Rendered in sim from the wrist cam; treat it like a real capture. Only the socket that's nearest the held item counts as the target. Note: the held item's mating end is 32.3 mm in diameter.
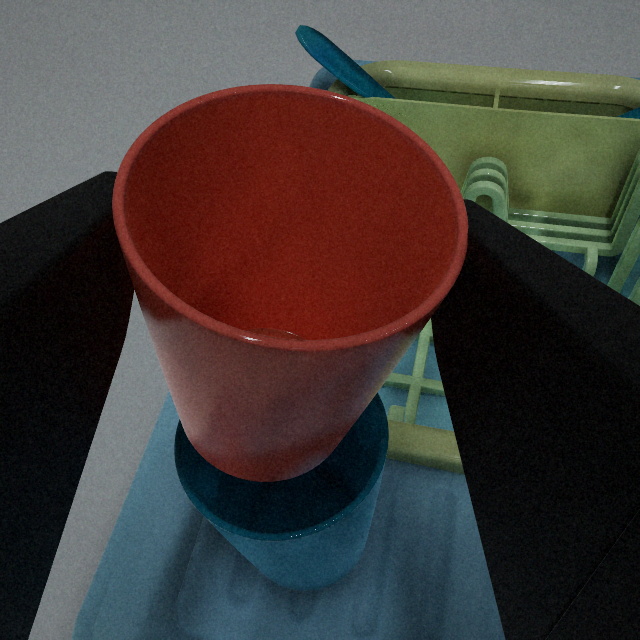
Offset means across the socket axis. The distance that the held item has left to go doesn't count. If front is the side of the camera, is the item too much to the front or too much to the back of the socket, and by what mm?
Too much to the back, 2.8 mm.

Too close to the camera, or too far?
Too far.

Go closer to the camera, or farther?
Closer.

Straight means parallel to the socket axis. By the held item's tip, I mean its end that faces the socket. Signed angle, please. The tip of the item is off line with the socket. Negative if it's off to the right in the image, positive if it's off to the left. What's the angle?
11.2°

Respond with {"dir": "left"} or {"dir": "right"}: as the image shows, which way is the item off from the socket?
{"dir": "left"}

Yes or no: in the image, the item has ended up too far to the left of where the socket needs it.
Yes

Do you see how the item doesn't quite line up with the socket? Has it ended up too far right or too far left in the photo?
It's ended up too far left.

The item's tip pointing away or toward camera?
away

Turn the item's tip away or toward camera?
toward

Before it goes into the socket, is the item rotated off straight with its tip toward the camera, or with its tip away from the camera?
It's rotated with its tip away from the camera.
